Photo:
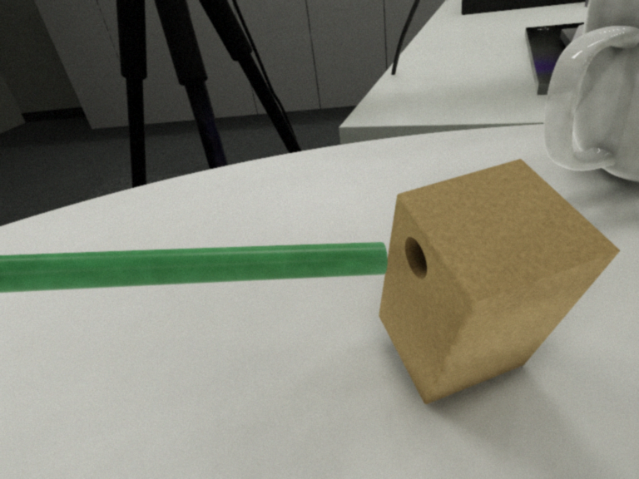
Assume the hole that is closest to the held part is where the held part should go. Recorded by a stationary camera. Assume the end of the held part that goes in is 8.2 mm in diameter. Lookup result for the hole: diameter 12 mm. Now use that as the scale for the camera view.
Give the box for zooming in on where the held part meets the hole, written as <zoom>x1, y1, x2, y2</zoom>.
<zoom>270, 60, 550, 340</zoom>
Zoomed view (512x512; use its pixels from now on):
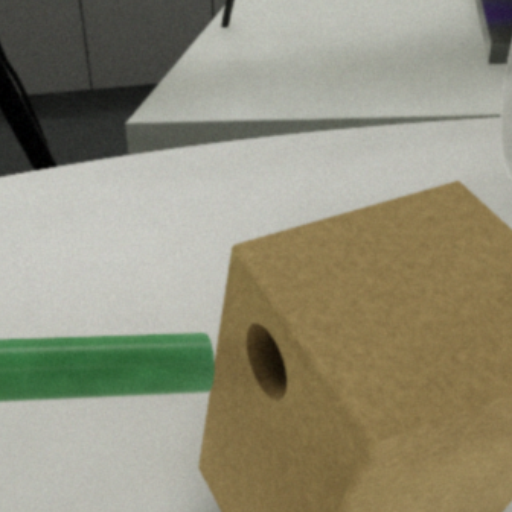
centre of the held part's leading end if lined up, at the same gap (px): [191, 386]
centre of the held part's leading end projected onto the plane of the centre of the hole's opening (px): [285, 337]
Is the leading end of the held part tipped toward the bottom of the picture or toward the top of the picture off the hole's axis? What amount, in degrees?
15 deg down
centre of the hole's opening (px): [265, 362]
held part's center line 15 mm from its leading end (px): [93, 367]
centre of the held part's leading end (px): [205, 362]
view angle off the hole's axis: 67 deg
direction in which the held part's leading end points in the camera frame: [0.99, -0.04, 0.14]
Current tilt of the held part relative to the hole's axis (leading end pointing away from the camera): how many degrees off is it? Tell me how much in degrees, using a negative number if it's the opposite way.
-1
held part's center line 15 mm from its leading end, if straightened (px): [99, 396]
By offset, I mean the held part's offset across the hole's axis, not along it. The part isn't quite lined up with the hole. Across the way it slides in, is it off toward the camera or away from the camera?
toward
